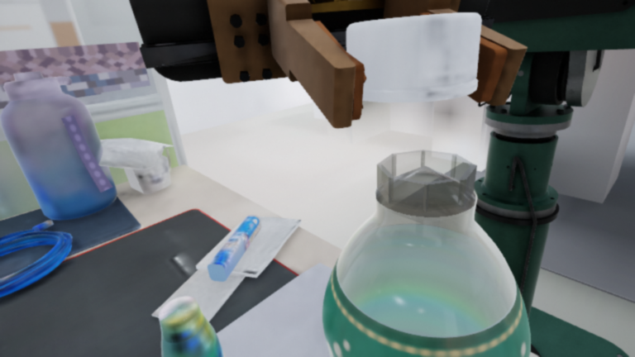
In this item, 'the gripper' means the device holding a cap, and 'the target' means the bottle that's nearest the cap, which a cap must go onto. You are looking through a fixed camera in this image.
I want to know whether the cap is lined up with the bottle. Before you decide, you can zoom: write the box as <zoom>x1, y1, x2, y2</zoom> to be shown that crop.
<zoom>280, 0, 580, 300</zoom>
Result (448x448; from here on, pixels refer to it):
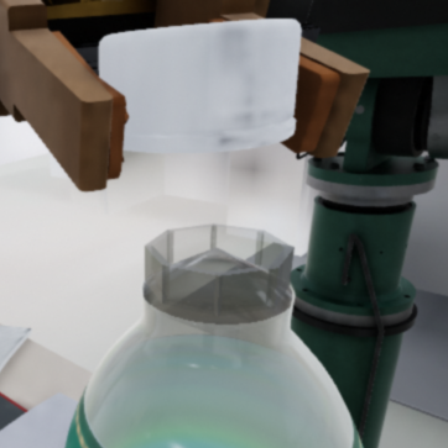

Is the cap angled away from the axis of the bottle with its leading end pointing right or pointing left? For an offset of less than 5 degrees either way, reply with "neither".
neither

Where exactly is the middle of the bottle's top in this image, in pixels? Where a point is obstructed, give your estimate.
[216, 246]

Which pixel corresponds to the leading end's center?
[191, 136]

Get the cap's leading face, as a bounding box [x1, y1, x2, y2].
[98, 122, 294, 154]

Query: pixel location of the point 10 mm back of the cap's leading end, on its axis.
[193, 70]

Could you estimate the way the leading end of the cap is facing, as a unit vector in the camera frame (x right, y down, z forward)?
[0.07, 0.92, 0.39]

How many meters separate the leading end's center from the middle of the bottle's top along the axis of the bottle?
0.0196 m

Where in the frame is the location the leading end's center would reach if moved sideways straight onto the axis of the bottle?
[222, 134]

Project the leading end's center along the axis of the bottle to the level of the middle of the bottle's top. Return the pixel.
[188, 247]
